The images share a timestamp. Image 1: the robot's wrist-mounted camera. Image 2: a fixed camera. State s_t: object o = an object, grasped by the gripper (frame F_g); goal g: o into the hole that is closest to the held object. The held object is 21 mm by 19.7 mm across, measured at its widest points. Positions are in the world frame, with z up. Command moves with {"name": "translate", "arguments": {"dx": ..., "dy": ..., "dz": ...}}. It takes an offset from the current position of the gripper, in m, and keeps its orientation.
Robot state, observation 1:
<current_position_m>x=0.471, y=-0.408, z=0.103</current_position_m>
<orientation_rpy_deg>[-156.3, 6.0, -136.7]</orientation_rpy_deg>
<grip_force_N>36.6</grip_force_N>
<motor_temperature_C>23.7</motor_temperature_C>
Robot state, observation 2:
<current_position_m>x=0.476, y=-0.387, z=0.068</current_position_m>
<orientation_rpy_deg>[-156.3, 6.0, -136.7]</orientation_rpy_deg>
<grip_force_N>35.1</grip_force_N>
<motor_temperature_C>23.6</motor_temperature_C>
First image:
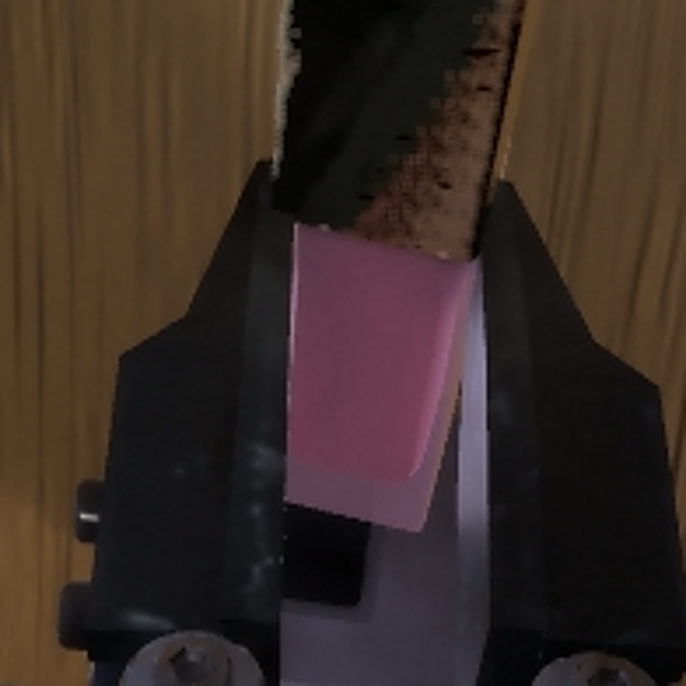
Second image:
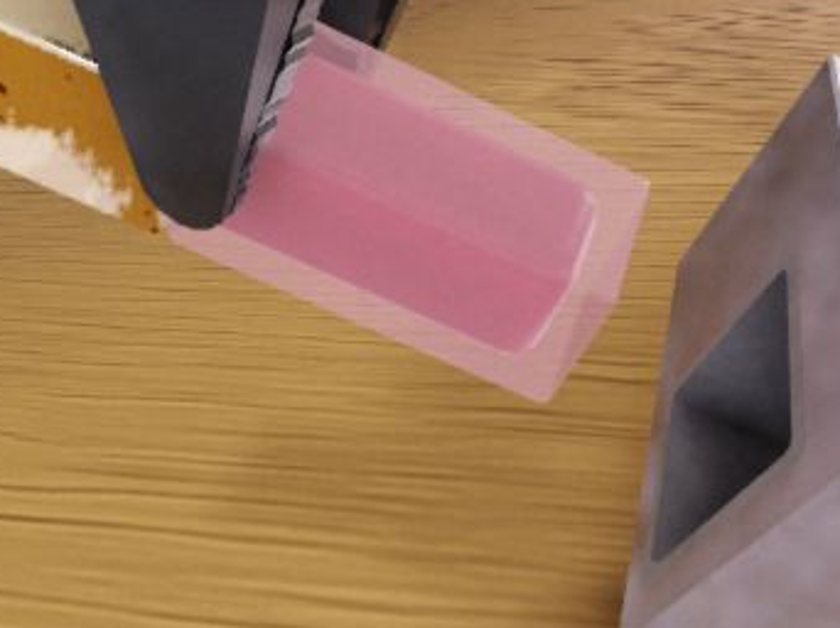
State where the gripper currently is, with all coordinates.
x=0.476, y=-0.387, z=0.068
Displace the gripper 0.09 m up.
{"name": "translate", "arguments": {"dx": 0.000, "dy": 0.000, "dz": 0.090}}
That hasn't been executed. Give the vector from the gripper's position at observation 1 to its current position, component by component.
x=0.005, y=0.021, z=-0.035
